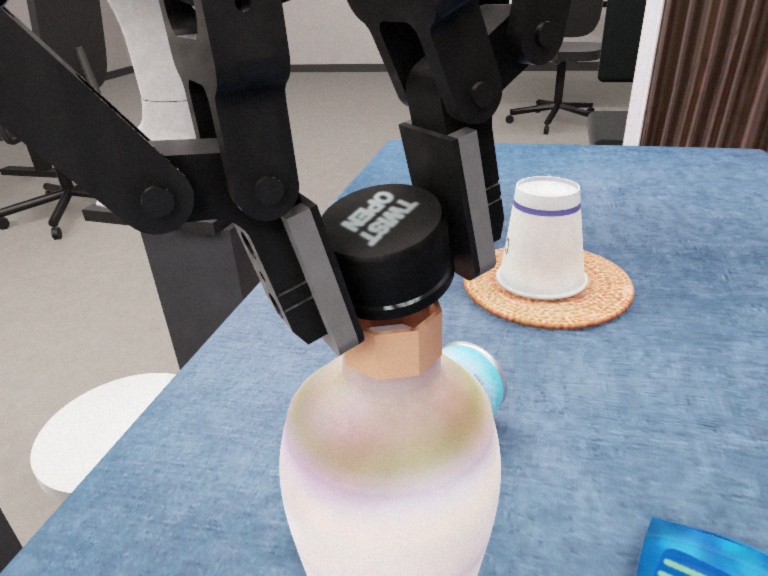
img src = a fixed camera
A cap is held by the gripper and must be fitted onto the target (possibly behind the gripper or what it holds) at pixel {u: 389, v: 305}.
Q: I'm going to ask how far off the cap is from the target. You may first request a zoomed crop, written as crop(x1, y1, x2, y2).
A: crop(280, 170, 470, 360)
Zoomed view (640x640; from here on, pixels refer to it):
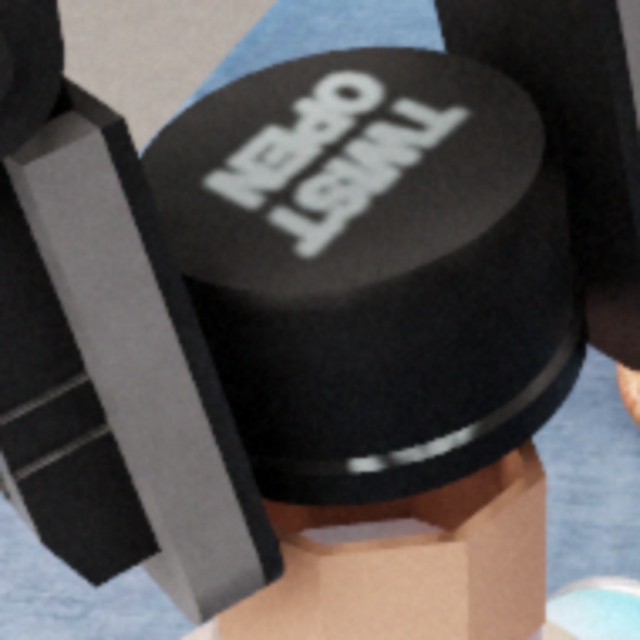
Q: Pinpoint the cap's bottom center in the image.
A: (367, 350)
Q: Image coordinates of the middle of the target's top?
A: (370, 456)
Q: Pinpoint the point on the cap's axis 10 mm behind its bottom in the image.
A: (344, 243)
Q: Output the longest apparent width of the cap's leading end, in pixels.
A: 442
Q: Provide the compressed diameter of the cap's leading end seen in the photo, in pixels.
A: 278
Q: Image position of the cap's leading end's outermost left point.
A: (151, 382)
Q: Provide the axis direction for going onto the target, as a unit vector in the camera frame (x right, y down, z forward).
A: [0.05, 0.87, 0.50]
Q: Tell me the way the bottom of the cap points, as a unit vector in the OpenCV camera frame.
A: [0.17, 0.74, 0.65]
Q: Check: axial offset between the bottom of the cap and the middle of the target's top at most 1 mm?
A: No
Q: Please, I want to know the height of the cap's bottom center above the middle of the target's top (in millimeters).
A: 9
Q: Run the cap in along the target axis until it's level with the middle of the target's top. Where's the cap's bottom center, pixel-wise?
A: (372, 456)
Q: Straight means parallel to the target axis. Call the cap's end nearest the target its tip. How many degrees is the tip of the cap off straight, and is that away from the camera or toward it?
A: 11°, away from the camera
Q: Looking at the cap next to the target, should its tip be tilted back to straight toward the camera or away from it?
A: Its tip should be tilted back toward the camera.
